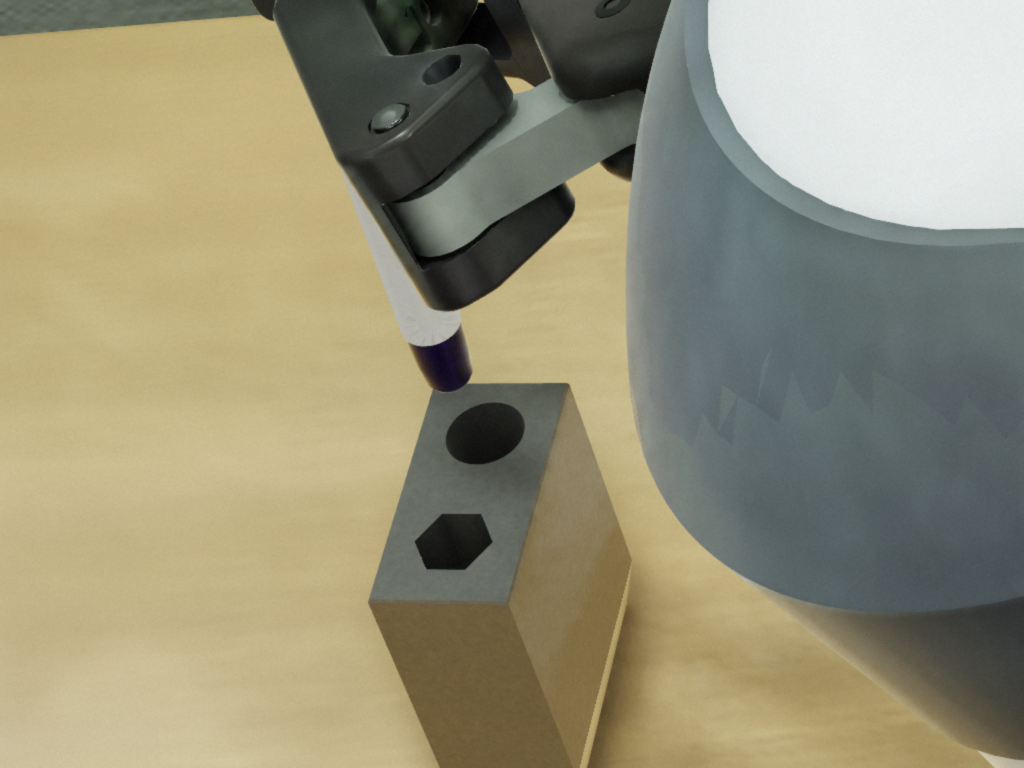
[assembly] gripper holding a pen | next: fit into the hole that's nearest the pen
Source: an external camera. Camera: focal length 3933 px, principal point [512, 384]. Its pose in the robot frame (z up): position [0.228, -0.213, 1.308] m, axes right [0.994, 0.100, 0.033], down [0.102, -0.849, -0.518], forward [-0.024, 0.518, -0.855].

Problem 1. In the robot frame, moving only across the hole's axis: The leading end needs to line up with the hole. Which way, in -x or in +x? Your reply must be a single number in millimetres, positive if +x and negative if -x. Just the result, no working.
2.6
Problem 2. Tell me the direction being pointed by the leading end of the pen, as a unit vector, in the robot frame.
[0.28, -0.19, -0.94]
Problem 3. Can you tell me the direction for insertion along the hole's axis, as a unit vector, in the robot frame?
[0.30, -0.18, -0.94]
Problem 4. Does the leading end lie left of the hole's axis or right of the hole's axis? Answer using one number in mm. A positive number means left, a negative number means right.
2.1
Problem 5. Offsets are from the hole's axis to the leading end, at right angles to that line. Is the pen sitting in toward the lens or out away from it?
out
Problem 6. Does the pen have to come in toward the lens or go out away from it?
in
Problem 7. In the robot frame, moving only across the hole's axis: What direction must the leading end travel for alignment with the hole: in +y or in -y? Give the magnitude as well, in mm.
1.1 mm -y
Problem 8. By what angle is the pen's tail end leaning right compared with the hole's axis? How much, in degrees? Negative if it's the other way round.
1.0
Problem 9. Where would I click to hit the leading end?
[452, 381]
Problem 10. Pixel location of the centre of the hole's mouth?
[485, 433]
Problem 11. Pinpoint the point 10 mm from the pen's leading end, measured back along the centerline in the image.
[437, 341]
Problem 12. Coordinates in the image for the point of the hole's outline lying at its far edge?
[474, 406]
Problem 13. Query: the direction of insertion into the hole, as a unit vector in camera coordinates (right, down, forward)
[0.25, 0.67, 0.70]
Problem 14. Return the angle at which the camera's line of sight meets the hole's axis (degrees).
44.8
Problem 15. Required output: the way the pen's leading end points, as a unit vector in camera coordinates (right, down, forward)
[0.23, 0.68, 0.70]
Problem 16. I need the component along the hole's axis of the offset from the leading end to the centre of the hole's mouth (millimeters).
12.2
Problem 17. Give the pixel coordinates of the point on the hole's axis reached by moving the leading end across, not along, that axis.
[466, 385]
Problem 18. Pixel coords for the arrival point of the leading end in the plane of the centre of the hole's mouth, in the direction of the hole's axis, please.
[470, 429]
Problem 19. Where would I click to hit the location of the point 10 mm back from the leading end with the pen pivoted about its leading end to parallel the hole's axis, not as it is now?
[436, 342]
